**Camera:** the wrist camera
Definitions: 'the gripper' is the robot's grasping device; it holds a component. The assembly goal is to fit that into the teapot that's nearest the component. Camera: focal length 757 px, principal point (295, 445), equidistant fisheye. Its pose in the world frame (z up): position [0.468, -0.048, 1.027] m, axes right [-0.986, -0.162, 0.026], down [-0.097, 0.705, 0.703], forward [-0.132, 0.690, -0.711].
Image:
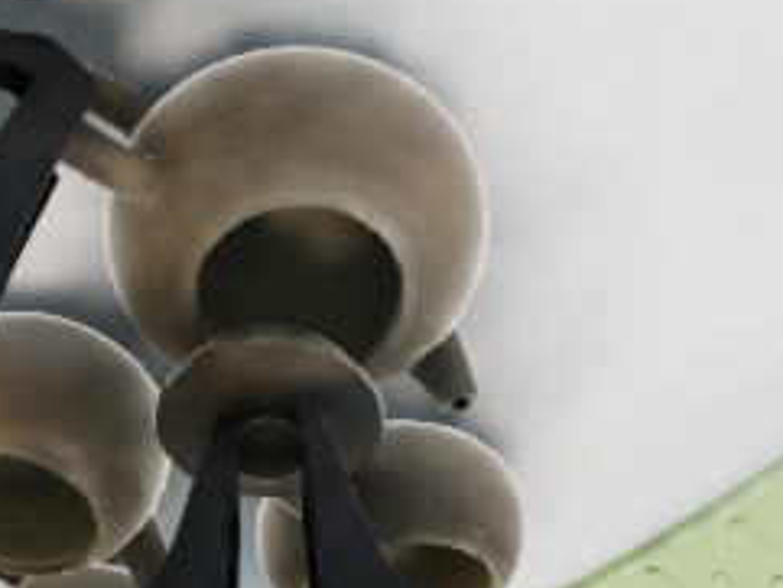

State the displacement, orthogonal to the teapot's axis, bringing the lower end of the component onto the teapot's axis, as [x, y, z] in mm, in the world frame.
[-2.8, -20.5, 0.0]
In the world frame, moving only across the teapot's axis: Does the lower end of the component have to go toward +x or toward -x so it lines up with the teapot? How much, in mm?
-x, 2.8 mm
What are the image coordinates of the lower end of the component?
(268, 390)
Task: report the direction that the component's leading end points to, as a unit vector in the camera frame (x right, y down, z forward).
[-0.03, -0.76, 0.65]
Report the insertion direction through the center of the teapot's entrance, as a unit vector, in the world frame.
[0.00, 0.00, -1.00]
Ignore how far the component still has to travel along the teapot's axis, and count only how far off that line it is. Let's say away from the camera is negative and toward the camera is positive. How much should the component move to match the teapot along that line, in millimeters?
+19.7 mm
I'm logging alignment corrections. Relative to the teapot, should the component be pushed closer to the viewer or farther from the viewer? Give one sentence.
It should be pushed closer to the viewer.
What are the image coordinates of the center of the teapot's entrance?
(298, 299)
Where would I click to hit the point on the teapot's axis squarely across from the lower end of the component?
(298, 308)
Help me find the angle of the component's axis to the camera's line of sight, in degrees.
46 deg
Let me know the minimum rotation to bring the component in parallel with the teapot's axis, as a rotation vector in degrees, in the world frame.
[5, 1, 0]
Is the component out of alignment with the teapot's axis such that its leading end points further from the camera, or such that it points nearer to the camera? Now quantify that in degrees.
Nearer, 5 deg
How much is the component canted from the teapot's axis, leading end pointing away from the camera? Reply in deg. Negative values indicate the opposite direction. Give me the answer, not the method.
-5
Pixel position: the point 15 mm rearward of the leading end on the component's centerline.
(268, 447)
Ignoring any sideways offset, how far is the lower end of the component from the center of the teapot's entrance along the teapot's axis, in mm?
3.1 mm
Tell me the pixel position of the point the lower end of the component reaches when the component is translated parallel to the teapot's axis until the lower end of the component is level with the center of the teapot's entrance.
(268, 380)
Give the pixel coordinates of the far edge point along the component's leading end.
(271, 448)
